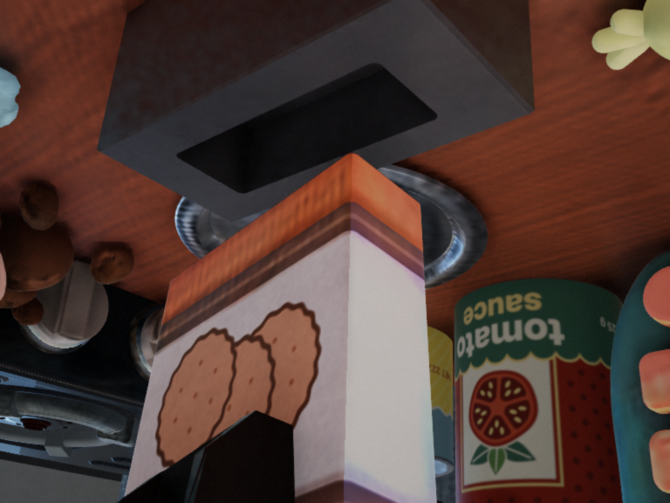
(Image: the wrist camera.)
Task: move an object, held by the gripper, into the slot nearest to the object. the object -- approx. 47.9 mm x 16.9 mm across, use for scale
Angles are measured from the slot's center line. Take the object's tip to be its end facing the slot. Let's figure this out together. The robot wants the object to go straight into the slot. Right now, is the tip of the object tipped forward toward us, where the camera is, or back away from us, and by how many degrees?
Back away from us, 15 degrees.
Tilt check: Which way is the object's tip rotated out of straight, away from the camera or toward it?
The tip is rotated 15° away from the camera.
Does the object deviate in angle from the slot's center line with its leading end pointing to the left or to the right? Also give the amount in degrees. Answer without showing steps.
0 degrees
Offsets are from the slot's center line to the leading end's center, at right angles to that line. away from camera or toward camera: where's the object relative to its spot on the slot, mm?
away from camera, 2.0 mm
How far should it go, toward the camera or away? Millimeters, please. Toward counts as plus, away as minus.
+2.0 mm
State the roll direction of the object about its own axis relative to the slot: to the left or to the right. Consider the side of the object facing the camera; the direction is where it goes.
left
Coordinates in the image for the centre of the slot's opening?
[299, 137]
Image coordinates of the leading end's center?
[288, 241]
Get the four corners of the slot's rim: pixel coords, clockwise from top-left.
[173, 155], [376, 60], [440, 117], [241, 194]
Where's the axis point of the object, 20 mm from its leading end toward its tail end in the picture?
[279, 335]
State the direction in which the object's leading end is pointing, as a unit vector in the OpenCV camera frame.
[0.03, -0.76, 0.65]
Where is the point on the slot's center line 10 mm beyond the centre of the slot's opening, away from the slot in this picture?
[294, 184]
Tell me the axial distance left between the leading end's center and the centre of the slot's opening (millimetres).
20.6
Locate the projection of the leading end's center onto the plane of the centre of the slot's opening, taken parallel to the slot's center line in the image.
[297, 143]
